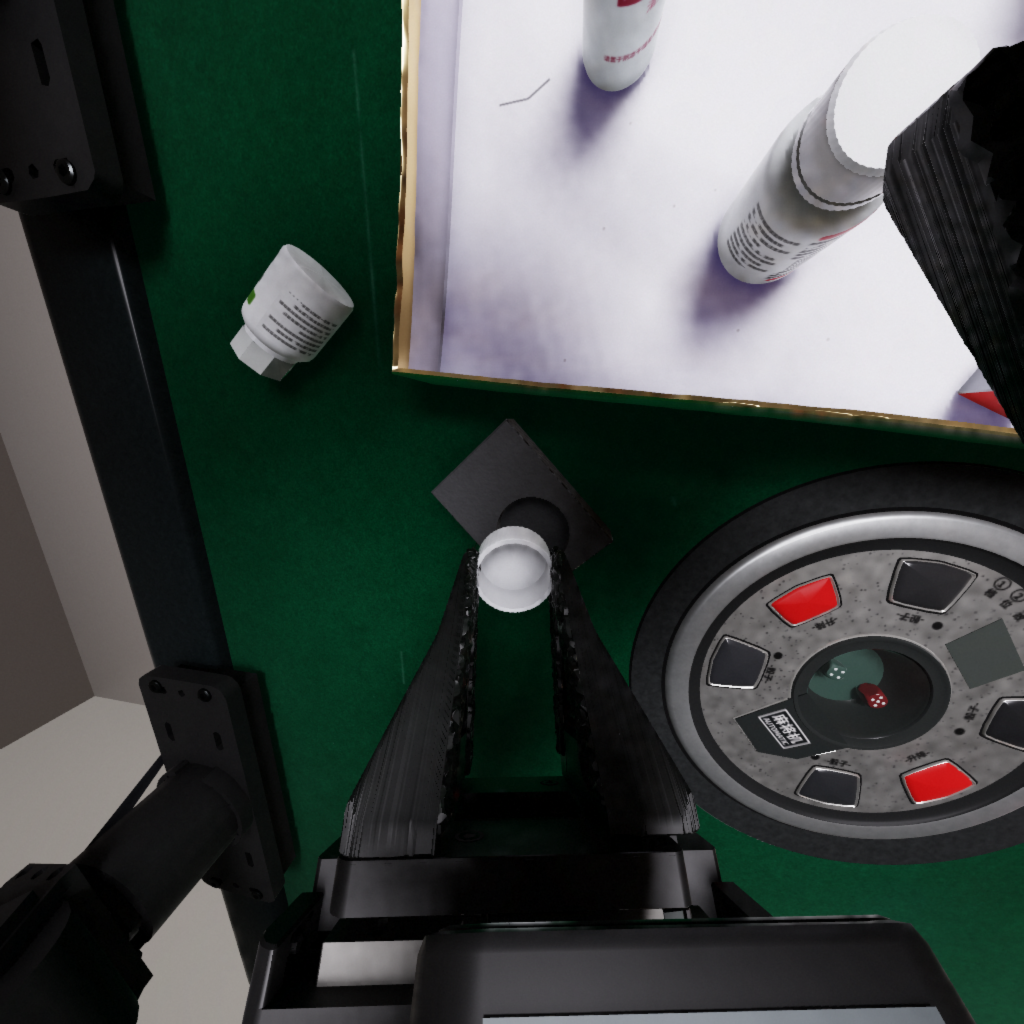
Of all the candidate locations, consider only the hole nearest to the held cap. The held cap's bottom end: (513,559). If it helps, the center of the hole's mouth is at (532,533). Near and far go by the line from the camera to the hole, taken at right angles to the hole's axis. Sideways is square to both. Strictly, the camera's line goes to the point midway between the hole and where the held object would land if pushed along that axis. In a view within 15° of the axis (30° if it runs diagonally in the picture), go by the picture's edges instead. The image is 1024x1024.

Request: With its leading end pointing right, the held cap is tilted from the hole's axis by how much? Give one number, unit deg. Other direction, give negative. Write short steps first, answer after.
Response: Leading end at (513,559)
10 mm back along its center line: (513,570)
If it were straight, that would be at (509,568)
The difference has a component of 5.0 px right
At about 2.6 px/mm, that's 5.0 / 2.6 = 1.9 mm
Its rear end leans asin(1.9 / 10) = 11° that way, so its leading end points left
=> -11
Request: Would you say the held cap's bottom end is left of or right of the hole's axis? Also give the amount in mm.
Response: left, 2.8 mm
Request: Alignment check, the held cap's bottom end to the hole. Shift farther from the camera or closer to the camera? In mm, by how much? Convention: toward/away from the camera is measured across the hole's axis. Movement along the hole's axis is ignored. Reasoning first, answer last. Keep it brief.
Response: Leading end at (513,559), hole at (532,533)
Gap along the axis ≈ 29.2 mm
Pushed straight in, it lands at (524,536)
Its miss has a component of 6.6 px farther from the camera
Scale that way ≈ 1.92 px/mm
Offset = 6.6 / 1.92 = 3.4 mm
=> closer, 3.4 mm
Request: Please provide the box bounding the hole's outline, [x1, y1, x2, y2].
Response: [496, 497, 569, 567]
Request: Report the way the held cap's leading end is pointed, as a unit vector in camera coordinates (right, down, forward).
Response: [0.00, -0.30, 0.95]
